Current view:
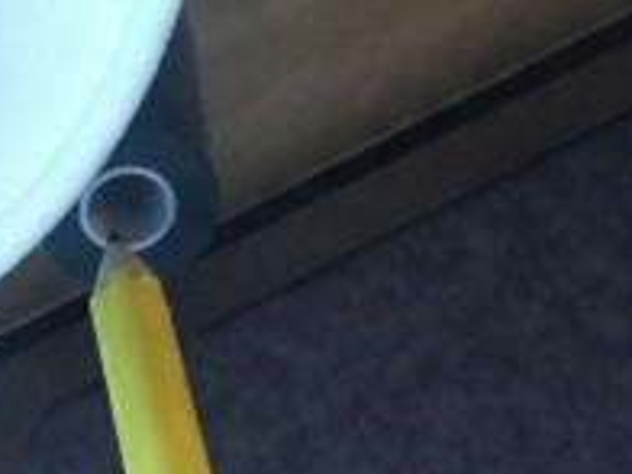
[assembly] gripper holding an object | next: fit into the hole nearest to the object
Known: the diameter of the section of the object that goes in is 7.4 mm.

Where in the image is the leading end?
[111, 233]
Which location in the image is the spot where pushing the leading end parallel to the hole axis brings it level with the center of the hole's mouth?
[111, 228]
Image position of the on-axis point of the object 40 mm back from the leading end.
[156, 422]
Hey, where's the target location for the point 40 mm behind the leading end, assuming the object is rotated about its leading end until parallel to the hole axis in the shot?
[137, 467]
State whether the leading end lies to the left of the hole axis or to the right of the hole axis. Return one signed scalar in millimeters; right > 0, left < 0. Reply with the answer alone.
-1.8
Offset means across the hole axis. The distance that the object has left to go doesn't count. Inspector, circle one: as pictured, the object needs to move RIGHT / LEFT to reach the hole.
Right
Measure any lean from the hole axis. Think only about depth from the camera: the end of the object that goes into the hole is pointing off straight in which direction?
Away from the camera
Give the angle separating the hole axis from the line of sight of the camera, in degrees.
31.3°
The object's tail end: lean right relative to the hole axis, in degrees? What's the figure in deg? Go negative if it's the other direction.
3.0
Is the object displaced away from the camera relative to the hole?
Yes
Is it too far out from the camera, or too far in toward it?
Too far out from the camera, 1.9 mm.
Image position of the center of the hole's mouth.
[127, 209]
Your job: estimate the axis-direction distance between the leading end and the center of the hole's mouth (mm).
0.9 mm
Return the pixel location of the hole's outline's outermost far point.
[131, 245]
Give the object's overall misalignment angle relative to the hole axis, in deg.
7.0°
